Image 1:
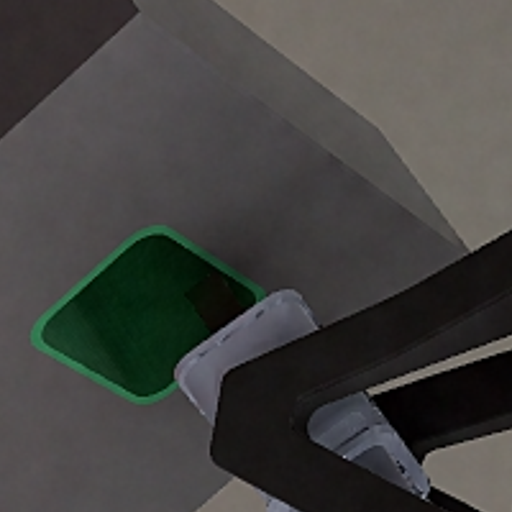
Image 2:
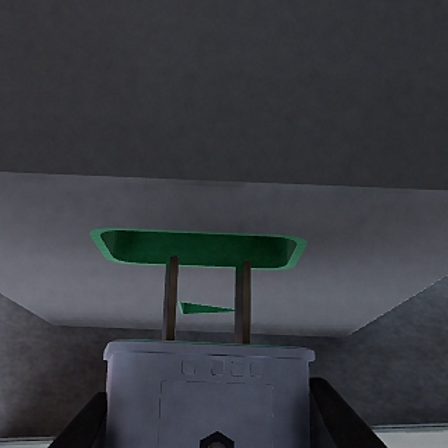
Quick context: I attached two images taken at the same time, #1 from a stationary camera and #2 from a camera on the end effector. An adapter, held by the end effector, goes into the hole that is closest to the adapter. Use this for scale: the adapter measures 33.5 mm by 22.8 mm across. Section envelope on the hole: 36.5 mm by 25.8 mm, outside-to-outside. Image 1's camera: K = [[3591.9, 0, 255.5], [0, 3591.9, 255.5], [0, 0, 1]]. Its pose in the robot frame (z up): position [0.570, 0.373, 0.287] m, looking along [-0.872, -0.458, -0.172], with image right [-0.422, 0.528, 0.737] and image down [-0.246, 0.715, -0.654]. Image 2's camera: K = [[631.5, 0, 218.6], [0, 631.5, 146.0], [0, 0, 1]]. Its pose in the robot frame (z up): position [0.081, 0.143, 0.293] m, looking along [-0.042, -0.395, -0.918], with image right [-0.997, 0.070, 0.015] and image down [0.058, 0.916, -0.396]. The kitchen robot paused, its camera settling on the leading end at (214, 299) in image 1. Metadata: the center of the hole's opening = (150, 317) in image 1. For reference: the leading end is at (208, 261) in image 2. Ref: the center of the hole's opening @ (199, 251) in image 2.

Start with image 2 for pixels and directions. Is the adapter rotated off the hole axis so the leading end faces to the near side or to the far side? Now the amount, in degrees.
0°
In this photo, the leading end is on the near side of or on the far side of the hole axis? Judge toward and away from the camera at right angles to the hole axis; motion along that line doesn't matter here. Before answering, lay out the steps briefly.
Image 2: leading end at (208, 261), hole at (199, 251)
Image 1: leading end at (214, 299), hole at (150, 317)
Let g be the gap along the axis, d the offset away from image 2's camera, and s the offset to the right in image 2
s ≈ 1.7 mm
In image 2 it looks 1.8 mm out along the axis: 0.97 g + 0.24 d = 1.8
In image 1 it looks 9.8 mm across the axis (right is positive): -0.97 d + 0.23 s = 9.8
Solving: g = 4.3 mm, d = -9.7 mm
Final answer: Near side
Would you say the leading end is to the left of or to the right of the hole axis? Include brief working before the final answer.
Leading end at (208, 261), hole at (199, 251)
Gap along the axis ≈ 4.2 mm
Pushed straight in, it lands at (209, 238)
Its miss has a component of 9.2 px right
Scale that way ≈ 5.27 px/mm
Offset = 9.2 / 5.27 = 1.7 mm
Final answer: Right
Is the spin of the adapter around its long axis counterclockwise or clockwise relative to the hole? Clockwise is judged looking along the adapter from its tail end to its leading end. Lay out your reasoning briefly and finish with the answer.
Across its leading end, its midline runs from (168, 258) to (247, 264)
Matched to the hole, that would run from (167, 260) to (248, 262)
So it's rolled about 11° clockwise
Final answer: Clockwise
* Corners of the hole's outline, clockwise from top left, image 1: (30, 335), (152, 225), (266, 300), (149, 403)
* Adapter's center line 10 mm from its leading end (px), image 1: (245, 344)
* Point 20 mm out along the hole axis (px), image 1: (210, 407)
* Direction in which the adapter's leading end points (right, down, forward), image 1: [-0.49, -0.69, 0.54]
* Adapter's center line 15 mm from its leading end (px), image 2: (205, 348)
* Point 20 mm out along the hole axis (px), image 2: (193, 357)
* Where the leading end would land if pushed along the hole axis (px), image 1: (201, 281)
